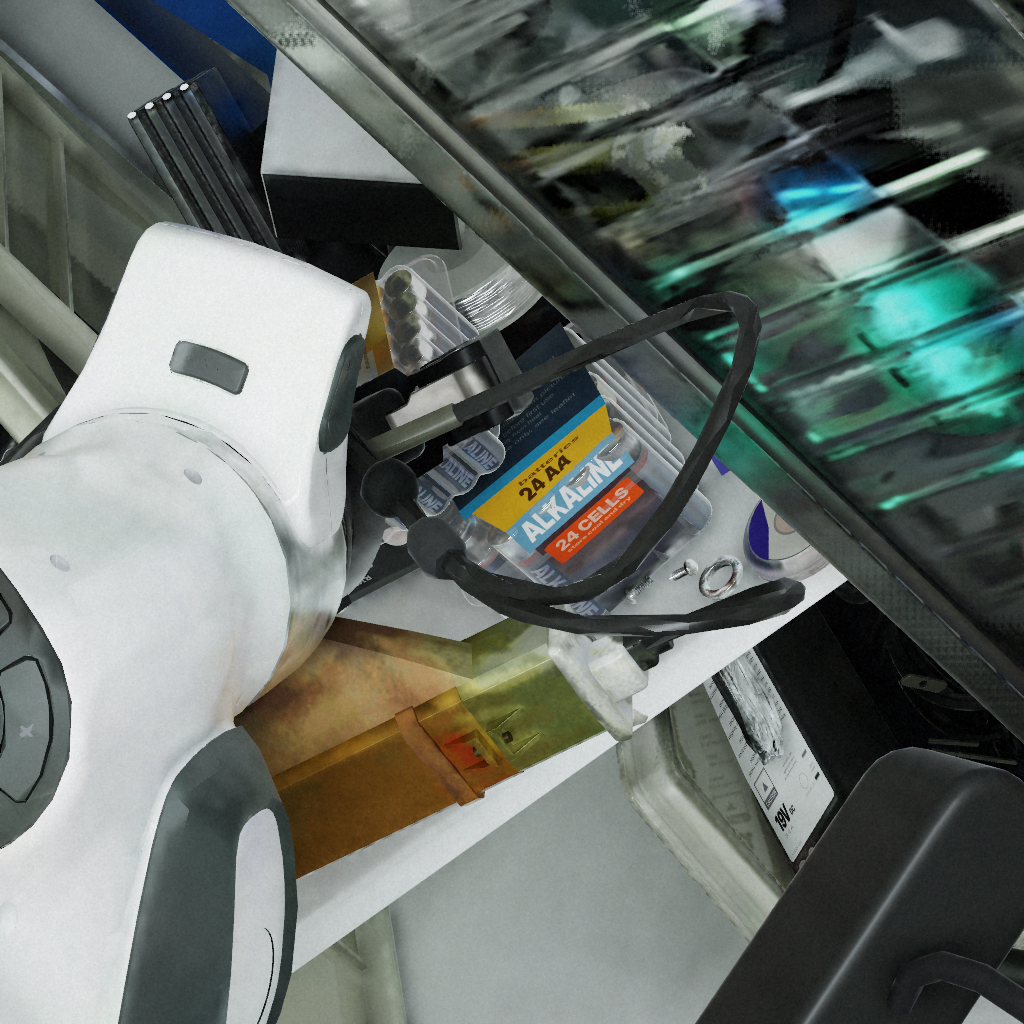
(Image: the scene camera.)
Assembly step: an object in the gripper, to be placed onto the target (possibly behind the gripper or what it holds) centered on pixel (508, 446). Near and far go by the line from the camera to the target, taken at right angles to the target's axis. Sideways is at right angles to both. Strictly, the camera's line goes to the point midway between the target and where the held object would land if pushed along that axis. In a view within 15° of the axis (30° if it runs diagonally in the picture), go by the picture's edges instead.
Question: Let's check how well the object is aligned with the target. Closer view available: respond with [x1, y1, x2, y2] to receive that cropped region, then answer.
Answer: [230, 210, 760, 740]
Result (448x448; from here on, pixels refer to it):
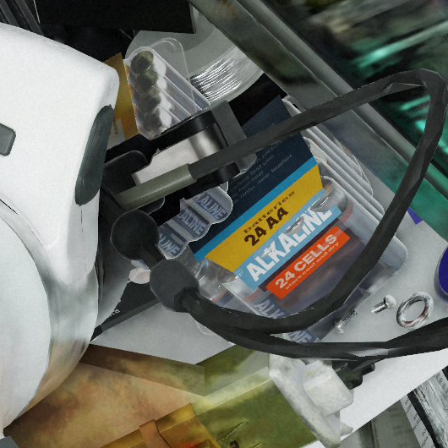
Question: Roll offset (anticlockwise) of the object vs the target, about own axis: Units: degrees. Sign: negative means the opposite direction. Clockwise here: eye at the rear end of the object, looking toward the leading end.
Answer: -15
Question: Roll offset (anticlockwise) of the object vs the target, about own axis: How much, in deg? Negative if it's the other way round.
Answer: -15
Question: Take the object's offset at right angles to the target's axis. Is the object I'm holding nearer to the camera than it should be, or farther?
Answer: It's farther than it should be.
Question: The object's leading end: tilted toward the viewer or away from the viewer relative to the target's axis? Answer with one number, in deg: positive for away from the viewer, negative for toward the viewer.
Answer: 11
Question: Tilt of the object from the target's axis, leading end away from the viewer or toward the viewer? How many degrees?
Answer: away, 11°
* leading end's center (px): (164,191)
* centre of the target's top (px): (235,199)
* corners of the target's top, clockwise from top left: (142,210), (278,90), (333,188), (191,312)
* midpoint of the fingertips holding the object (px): (144,167)
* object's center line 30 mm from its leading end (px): (120,154)
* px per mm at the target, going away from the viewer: 1.5
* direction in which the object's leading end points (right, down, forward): [0.52, 0.45, 0.73]
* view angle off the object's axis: 45°
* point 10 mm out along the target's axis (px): (219,185)
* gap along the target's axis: 23.9 mm
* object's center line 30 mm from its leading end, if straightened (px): (113,147)
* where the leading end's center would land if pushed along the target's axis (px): (202,225)
